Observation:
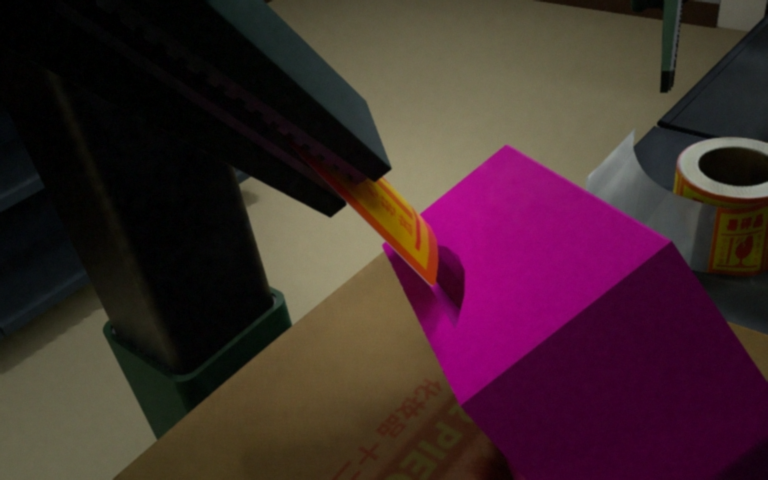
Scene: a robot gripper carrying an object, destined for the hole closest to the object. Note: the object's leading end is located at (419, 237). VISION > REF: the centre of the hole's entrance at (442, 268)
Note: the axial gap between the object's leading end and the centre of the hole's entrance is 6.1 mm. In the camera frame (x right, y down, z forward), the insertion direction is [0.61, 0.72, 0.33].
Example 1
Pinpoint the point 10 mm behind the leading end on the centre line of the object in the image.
(392, 209)
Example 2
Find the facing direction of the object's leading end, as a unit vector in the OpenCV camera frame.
[0.66, 0.66, 0.36]
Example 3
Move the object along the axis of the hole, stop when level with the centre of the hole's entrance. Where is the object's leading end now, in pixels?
(434, 254)
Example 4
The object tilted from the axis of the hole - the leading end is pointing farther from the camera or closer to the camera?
Farther
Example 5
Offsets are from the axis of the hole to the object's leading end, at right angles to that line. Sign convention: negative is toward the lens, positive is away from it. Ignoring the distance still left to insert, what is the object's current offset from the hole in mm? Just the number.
9.7
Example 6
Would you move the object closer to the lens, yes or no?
Yes
